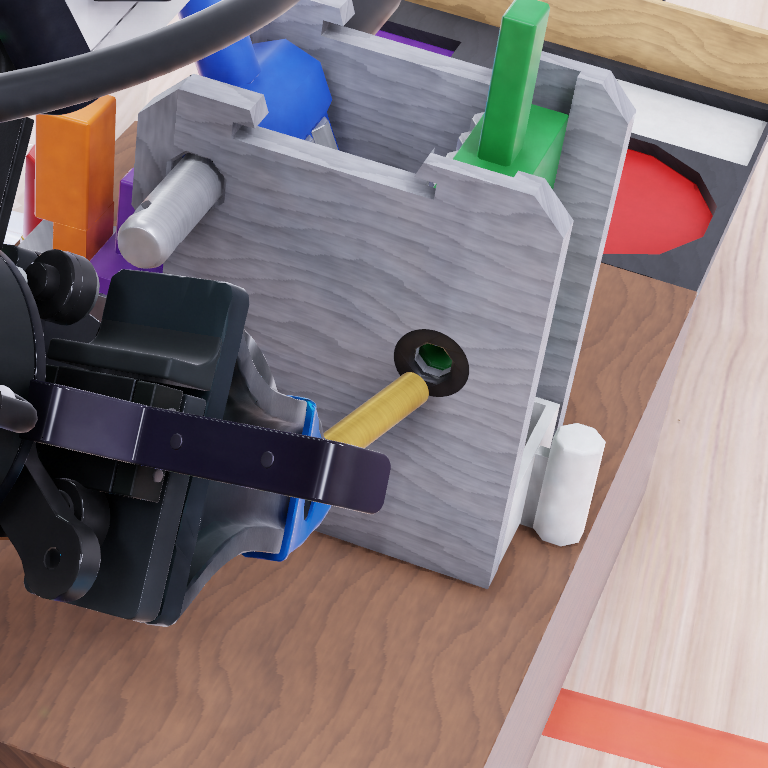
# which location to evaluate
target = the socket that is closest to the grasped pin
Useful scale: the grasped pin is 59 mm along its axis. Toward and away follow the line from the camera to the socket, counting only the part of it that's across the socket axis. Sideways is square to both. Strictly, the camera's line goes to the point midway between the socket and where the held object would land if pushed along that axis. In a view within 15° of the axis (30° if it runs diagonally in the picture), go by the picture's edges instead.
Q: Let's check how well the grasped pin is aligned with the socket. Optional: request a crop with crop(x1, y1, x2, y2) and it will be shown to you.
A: crop(290, 290, 470, 470)
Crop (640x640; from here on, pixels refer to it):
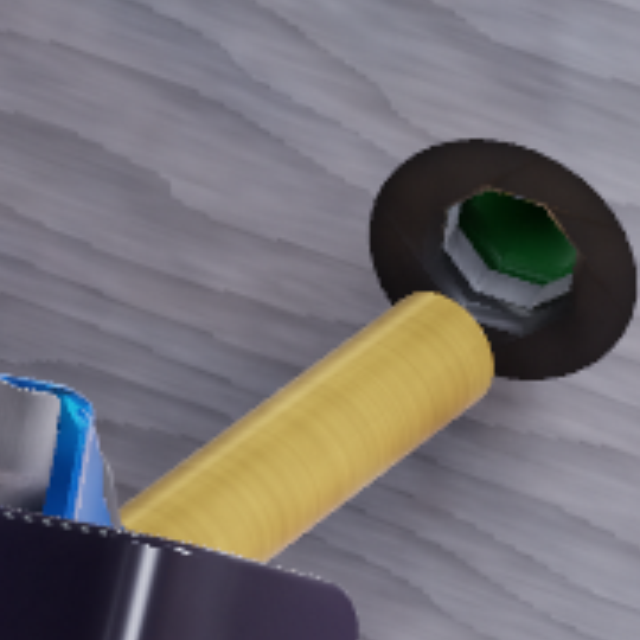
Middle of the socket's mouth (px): (504, 259)
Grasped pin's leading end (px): (446, 345)
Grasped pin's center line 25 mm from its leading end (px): (210, 522)
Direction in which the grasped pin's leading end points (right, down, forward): [0.59, -0.43, 0.68]
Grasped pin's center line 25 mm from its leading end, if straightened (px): (305, 563)
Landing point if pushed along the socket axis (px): (477, 298)
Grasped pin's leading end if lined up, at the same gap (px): (474, 306)
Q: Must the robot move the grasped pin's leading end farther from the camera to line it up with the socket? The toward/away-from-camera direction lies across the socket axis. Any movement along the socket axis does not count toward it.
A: No
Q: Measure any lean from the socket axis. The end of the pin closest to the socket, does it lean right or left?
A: It leans right.
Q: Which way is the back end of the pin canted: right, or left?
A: It's canted left.
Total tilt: 15°
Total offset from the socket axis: 3.9 mm
